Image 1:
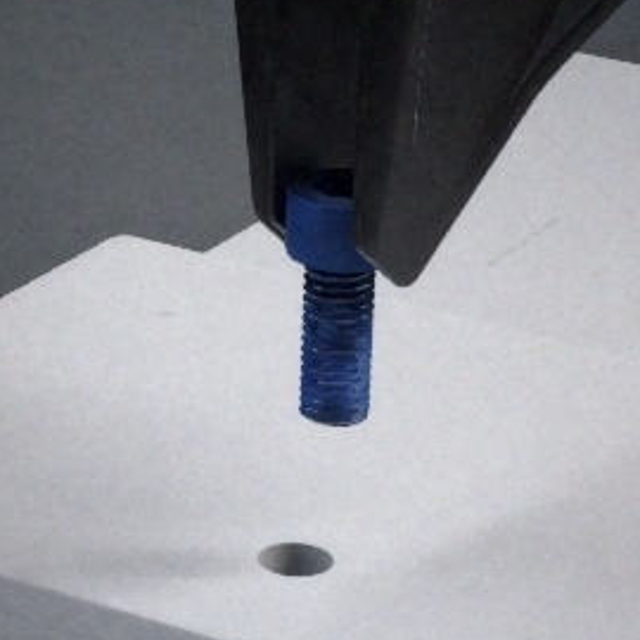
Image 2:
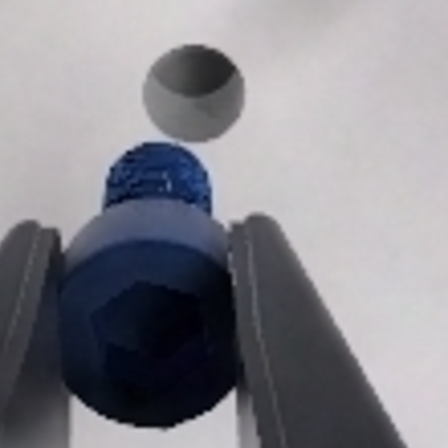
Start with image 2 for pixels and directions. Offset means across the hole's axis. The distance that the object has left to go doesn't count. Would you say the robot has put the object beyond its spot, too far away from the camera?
Yes
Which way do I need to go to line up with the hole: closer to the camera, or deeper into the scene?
Closer to the camera.
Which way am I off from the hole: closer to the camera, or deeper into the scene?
Deeper into the scene.
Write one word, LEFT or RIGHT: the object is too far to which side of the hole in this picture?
LEFT
